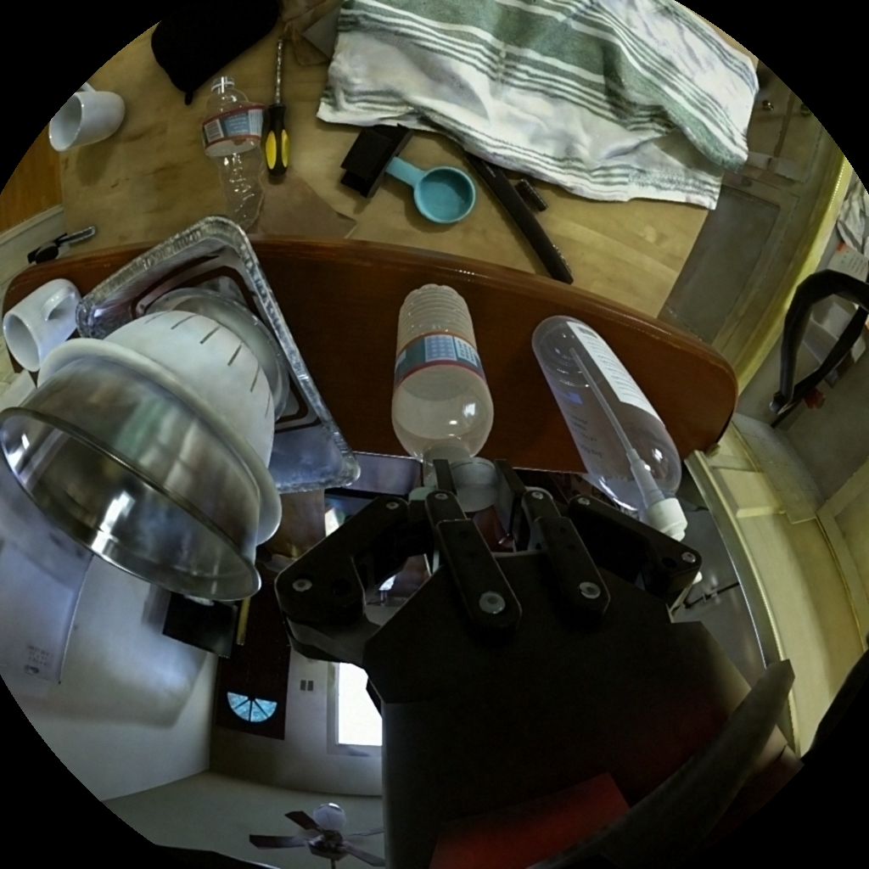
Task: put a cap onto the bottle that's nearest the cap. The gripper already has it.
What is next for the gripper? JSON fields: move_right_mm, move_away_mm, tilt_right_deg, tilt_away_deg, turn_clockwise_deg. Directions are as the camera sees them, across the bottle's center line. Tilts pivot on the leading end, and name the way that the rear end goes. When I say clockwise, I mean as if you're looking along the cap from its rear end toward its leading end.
{"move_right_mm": -11.1, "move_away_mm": 7.5, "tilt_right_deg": -1, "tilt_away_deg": 1, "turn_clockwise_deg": 0}
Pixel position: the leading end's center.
[469, 473]
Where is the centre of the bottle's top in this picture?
[448, 481]
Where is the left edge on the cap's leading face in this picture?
[442, 476]
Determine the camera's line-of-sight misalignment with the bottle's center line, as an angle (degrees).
54°
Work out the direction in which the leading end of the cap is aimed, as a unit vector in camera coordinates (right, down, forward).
[-0.06, -0.71, 0.70]
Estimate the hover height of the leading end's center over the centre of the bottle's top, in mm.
1.8 mm
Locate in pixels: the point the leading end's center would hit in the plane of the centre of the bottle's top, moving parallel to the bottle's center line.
[468, 470]
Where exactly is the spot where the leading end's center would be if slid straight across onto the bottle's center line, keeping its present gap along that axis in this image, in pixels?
[448, 484]
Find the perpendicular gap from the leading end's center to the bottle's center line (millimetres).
13.4 mm
